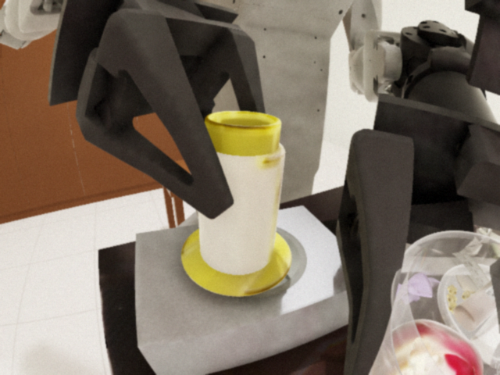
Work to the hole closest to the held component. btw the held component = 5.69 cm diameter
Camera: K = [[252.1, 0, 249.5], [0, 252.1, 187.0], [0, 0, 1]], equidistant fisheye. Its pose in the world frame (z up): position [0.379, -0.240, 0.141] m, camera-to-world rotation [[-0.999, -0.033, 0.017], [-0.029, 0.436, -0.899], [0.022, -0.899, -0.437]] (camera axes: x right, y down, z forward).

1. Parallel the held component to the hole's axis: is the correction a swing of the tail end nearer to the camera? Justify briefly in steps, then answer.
Lower end at (236, 253)
50 mm back along its center line: (242, 163)
If it were straight, that would be at (236, 161)
The difference has a component of 1.1 px nearer to the camera
At about 0.83 px/mm, that's 1.1 / 0.83 = 1.3 mm
Its tail end leans asin(1.3 / 50) = 1° that way, so its lower end points further from the camera
Answer: No
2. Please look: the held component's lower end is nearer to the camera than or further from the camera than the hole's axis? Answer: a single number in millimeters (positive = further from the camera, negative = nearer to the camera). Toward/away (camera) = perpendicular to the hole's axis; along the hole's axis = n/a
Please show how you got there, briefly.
Lower end at (236, 253), hole at (249, 253)
Gap along the axis ≈ 10.0 mm
Pushed straight in, it lands at (236, 267)
Its miss has a component of 13.6 px nearer to the camera
Scale that way ≈ 1.19 px/mm
Offset = 13.6 / 1.19 = 11.4 mm
Answer: -11.4
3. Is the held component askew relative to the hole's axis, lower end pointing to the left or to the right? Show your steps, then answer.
Lower end at (236, 253)
50 mm back along its center line: (242, 163)
If it were straight, that would be at (236, 161)
The difference has a component of 6.2 px to the right
At about 2.39 px/mm, that's 6.2 / 2.39 = 2.6 mm
Its tail end leans asin(2.6 / 50) = 3° that way, so its lower end points to the left
Answer: Left
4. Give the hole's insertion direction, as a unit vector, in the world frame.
[0.00, 0.00, -1.00]
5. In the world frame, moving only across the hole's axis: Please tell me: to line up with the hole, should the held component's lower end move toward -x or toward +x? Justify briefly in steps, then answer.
Move to the right ≈ 6.9 mm, along [-1.00, -0.05, 0.00]
Move further from the camera ≈ 11.4 mm, along [0.05, -1.00, 0.00]
x: 6.9 × -1.0 + 11.4 × 0.05 = -6.3 mm
Answer: -x
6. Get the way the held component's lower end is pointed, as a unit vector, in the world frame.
[0.05, -0.02, -1.00]
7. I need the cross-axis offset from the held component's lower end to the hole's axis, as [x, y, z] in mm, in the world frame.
[-6.3, -11.7, 0.0]
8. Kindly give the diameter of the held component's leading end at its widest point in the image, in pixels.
110
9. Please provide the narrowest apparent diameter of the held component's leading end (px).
74
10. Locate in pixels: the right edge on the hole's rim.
(298, 253)
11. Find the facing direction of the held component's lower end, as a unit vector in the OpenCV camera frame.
[-0.07, 0.89, 0.46]
